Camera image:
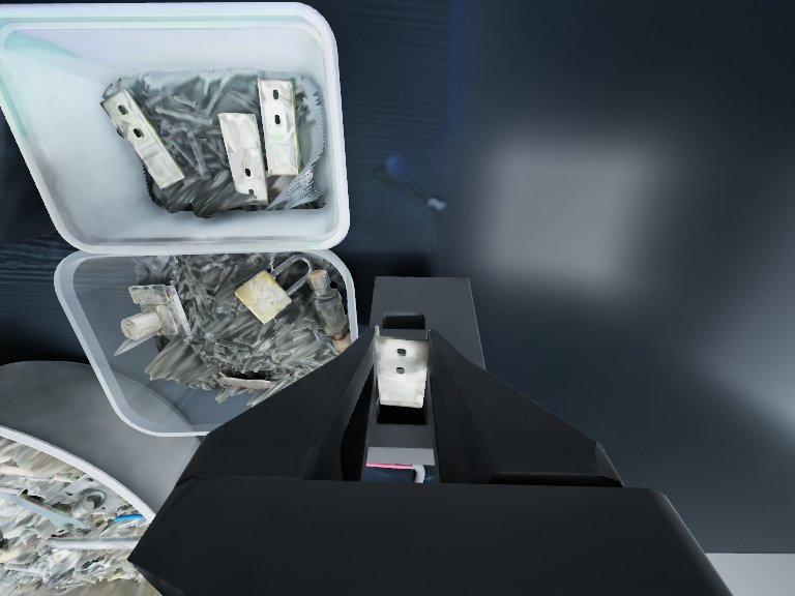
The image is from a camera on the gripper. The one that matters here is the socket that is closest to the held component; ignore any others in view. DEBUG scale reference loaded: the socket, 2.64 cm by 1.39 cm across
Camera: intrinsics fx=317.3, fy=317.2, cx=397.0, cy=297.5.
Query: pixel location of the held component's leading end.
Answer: (401, 398)
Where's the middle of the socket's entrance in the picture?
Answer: (401, 410)
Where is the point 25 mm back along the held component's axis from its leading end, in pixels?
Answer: (402, 372)
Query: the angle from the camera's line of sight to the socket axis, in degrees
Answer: 25°
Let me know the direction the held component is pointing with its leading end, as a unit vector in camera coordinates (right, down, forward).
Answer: [0.00, 0.68, 0.73]
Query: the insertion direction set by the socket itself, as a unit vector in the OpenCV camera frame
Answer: [0.01, 0.70, 0.71]
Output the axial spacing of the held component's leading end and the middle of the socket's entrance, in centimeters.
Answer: 0.3 cm
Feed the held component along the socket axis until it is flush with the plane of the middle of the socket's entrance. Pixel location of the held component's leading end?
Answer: (401, 401)
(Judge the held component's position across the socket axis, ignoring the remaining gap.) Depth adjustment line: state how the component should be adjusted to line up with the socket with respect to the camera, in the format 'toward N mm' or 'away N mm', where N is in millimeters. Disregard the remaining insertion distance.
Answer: toward 5 mm
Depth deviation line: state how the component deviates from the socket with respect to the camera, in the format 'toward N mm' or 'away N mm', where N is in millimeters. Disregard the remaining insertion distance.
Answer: away 5 mm
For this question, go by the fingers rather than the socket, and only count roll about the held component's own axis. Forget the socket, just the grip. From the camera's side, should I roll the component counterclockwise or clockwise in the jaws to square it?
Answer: counterclockwise
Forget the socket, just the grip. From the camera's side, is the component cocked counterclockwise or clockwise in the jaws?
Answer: clockwise
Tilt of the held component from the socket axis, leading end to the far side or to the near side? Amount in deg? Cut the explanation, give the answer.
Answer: far side, 1°
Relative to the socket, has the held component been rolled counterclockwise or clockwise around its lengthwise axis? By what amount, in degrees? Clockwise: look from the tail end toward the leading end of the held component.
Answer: clockwise, 4°
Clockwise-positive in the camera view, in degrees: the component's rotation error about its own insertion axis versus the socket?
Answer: 4°
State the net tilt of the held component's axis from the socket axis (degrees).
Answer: 1°
